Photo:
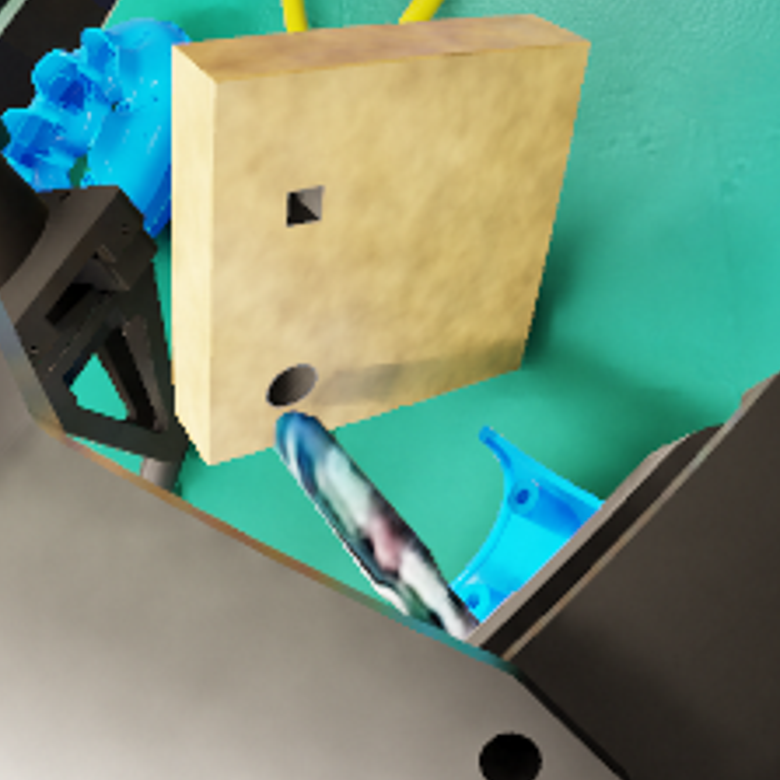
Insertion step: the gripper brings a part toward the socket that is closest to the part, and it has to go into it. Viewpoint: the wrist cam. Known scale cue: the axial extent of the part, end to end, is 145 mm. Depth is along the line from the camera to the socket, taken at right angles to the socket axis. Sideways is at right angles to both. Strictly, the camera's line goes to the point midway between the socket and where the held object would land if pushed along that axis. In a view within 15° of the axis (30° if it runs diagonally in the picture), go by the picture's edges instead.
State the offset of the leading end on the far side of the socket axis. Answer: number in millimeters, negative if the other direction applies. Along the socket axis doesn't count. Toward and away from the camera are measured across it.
-3.7
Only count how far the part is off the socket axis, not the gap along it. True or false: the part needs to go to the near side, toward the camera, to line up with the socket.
False
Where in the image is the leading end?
[285, 419]
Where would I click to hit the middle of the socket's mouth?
[291, 386]
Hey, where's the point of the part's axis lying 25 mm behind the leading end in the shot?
[339, 489]
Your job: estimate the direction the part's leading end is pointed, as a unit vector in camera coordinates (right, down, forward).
[-0.48, -0.48, 0.73]
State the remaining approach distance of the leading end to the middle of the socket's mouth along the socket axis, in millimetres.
10.7 mm
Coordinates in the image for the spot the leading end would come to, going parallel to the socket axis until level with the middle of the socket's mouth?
[265, 392]
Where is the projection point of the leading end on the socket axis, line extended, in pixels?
[312, 412]
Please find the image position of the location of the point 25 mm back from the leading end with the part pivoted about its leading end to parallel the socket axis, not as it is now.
[338, 490]
